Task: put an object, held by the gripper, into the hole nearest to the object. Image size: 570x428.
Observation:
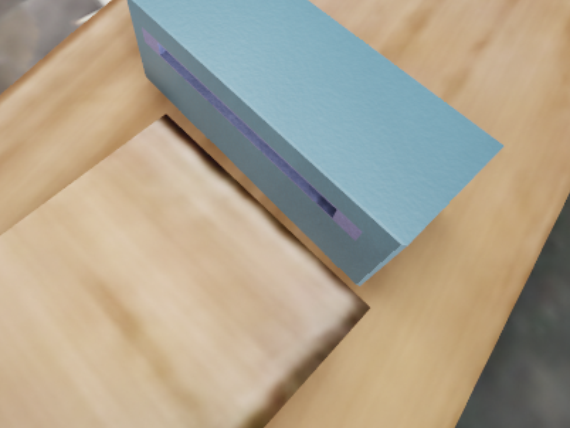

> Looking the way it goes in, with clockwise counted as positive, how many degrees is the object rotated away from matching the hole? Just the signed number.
-3
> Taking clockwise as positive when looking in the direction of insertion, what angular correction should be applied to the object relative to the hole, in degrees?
3°
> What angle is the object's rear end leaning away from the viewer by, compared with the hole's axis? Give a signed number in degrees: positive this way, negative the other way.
-1
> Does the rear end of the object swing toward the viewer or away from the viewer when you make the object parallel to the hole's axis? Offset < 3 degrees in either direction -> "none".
none
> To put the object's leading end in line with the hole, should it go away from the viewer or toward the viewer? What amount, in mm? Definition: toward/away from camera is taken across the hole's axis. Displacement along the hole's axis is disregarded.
away, 10.9 mm
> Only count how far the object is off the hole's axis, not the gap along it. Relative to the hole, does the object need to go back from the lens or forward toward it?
Back from the lens, 10.9 mm.
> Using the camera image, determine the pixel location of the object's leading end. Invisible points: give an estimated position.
(256, 201)
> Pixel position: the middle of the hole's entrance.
(238, 123)
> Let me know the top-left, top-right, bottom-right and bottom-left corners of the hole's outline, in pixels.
(157, 42), (337, 209), (332, 217), (160, 55)
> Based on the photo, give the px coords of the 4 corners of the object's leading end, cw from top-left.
(166, 113), (371, 306), (367, 310), (167, 120)
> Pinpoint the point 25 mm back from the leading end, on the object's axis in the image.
(168, 278)
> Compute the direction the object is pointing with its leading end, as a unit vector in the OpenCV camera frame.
[0.74, -0.60, 0.32]
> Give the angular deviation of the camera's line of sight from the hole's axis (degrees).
68 degrees
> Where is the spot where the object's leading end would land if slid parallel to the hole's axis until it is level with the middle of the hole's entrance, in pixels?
(296, 167)
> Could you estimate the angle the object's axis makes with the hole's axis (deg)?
1 degree
